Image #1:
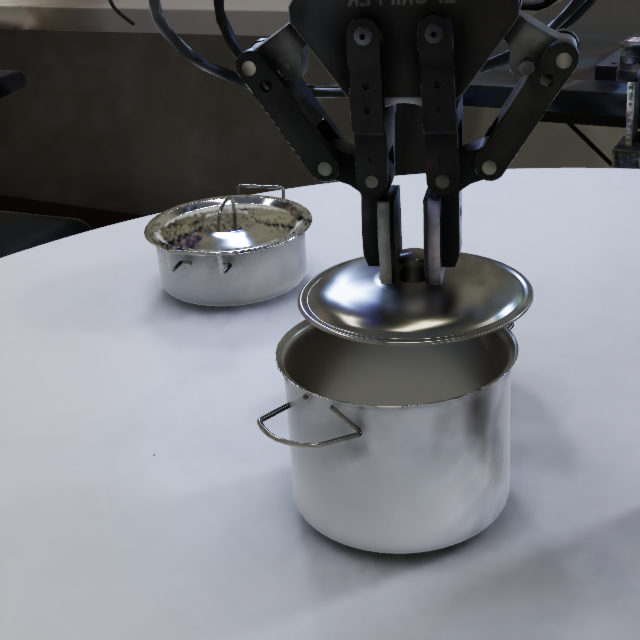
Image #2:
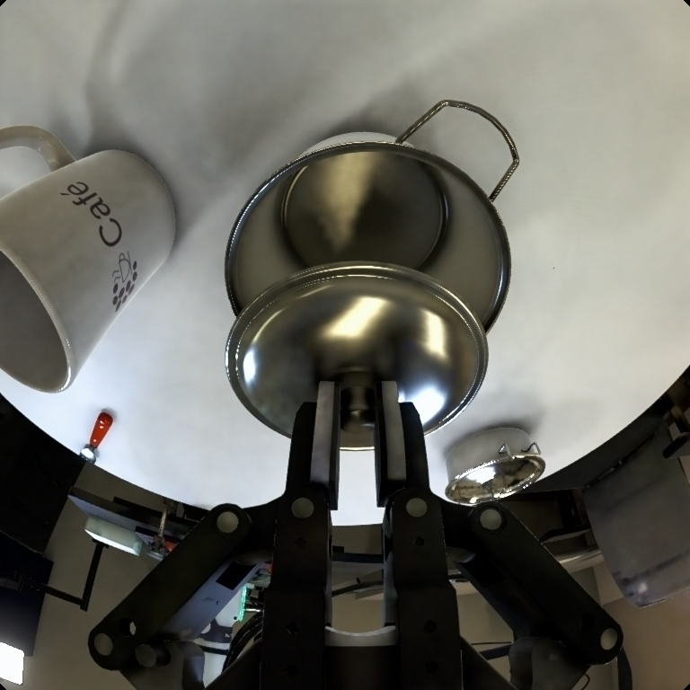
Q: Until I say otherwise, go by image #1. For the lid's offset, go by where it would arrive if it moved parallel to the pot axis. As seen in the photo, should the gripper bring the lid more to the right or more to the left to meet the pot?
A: It should bring it more to the left.
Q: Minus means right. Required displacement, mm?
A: 8.2 mm
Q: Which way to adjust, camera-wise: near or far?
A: Near.
